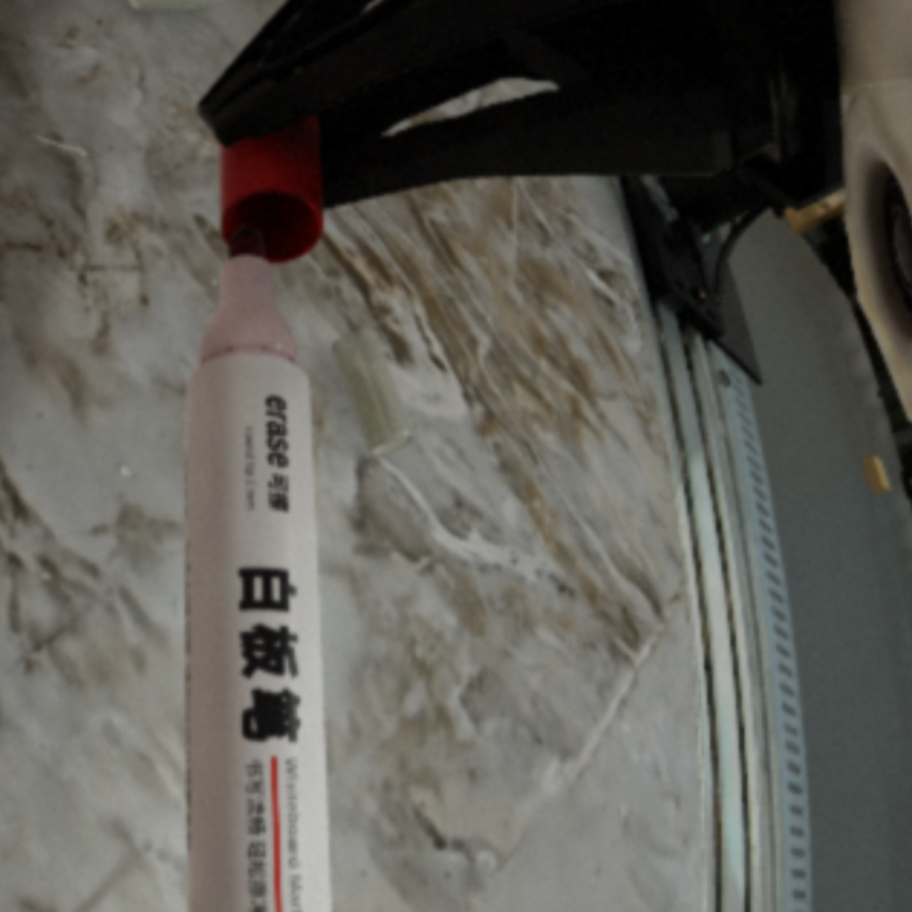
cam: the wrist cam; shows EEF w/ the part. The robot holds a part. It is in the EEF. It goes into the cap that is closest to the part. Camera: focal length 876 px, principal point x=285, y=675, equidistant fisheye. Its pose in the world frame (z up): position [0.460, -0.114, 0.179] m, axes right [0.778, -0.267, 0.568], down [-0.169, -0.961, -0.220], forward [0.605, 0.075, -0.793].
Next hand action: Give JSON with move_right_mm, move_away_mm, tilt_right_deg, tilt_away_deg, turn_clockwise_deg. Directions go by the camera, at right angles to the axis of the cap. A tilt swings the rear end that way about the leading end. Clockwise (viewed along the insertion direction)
{"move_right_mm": 3.7, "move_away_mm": 6.0, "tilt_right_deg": 0, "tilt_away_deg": -10, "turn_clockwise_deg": 0}
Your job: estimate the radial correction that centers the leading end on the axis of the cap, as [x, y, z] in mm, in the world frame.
[5.9, -2.6, -2.8]
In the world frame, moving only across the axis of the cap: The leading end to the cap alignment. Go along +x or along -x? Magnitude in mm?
5.9 mm +x
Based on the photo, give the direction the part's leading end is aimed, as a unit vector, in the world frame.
[0.26, 0.96, 0.04]
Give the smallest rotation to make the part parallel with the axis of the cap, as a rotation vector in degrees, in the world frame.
[-8, 3, -6]
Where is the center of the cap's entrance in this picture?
x=272, y=227
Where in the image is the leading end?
x=246, y=228
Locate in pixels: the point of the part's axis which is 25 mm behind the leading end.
x=247, y=375
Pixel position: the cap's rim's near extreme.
x=271, y=193
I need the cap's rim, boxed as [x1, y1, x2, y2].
[227, 193, 316, 259]
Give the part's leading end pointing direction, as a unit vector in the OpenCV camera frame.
[-0.03, -0.98, 0.20]
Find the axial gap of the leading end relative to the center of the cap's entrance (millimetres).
7.4
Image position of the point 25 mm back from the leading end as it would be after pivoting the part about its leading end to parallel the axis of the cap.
x=247, y=353
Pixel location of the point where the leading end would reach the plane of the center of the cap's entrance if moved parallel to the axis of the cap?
x=246, y=197
